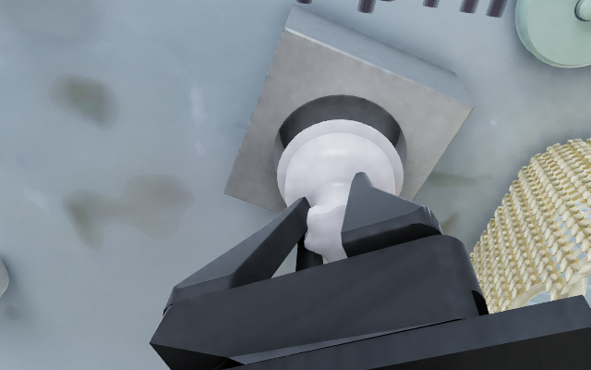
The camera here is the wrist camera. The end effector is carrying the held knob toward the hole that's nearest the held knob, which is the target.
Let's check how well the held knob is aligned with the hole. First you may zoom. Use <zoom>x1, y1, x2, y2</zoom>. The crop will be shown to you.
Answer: <zoom>220, 60, 480, 320</zoom>
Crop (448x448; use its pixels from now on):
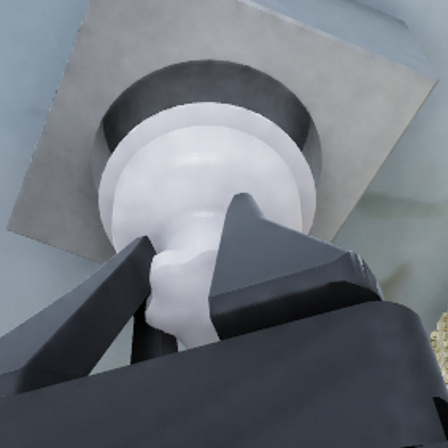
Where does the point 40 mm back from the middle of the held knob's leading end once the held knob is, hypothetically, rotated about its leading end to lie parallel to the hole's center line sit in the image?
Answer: (206, 301)
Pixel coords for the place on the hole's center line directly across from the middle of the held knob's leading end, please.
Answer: (205, 178)
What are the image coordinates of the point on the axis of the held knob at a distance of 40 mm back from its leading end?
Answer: (205, 297)
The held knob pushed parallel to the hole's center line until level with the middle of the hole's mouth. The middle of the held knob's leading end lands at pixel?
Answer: (205, 188)
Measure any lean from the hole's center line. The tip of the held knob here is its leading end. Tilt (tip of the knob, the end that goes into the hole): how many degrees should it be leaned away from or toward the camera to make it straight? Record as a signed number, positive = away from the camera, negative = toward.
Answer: -2°
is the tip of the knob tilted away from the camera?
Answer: yes
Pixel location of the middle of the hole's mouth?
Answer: (205, 168)
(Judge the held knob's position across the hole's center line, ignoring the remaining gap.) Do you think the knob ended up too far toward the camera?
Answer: No
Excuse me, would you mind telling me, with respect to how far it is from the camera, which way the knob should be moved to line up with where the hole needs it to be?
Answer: Nearer the camera
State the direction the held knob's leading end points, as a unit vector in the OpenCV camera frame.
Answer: [0.08, -0.52, 0.85]
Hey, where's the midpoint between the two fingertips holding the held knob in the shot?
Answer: (200, 238)
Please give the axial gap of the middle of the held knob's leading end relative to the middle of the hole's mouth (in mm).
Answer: 5.2 mm
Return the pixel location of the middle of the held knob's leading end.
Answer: (205, 199)
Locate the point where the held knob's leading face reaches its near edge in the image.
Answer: (205, 101)
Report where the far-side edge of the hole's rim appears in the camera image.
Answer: (205, 261)
